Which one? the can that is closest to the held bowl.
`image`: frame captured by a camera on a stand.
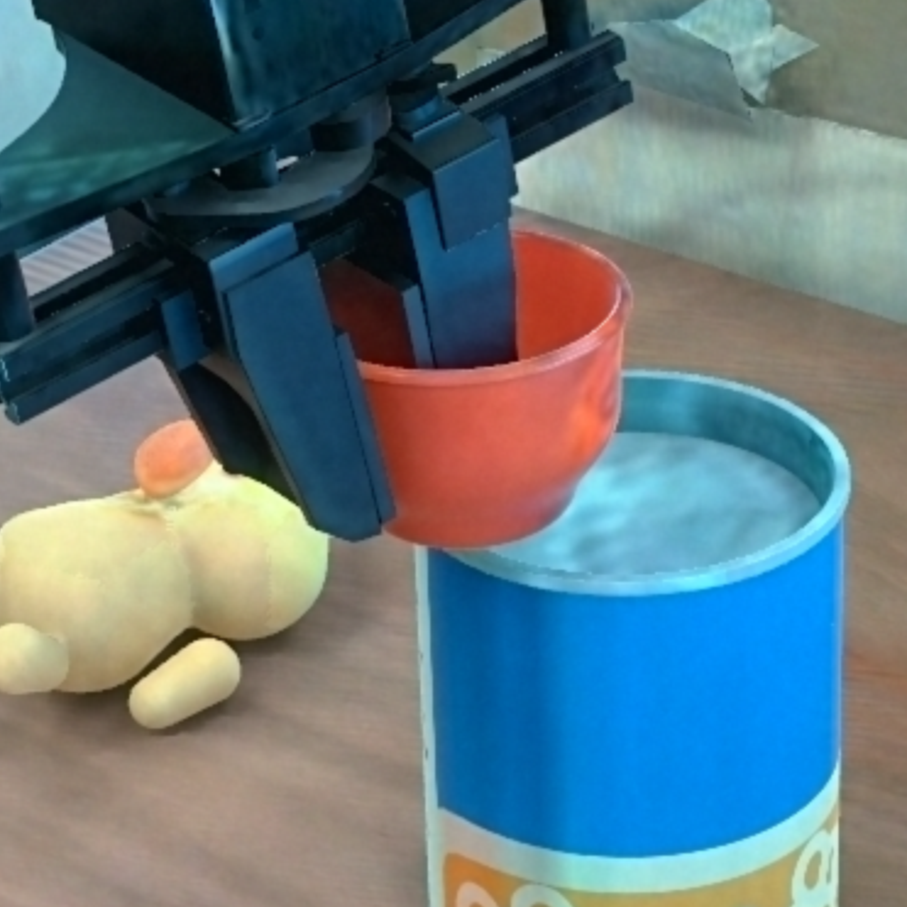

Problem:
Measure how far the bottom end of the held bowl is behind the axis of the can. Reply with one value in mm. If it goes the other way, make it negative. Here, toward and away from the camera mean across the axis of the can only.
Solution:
-26.2

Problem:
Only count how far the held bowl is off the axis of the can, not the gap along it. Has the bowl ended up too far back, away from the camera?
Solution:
No

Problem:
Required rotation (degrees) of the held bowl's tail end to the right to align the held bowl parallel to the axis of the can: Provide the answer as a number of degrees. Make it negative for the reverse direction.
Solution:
1

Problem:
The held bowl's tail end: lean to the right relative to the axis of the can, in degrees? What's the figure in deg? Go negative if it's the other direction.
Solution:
-1

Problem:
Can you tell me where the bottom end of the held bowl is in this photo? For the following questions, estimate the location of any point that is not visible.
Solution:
(468, 506)

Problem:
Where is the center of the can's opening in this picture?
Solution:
(627, 469)

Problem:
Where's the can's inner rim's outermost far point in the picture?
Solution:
(621, 375)

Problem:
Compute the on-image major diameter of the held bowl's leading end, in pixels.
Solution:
208 px

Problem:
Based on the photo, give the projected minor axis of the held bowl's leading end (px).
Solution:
99 px

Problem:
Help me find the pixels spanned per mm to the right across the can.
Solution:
6.9

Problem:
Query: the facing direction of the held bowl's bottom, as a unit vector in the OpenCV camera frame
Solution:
[0.06, 0.89, 0.46]

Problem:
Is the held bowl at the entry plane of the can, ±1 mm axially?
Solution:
No

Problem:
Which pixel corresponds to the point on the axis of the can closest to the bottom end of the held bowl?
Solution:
(626, 414)

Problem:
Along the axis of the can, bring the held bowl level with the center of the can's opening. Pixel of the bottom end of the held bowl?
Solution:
(470, 563)
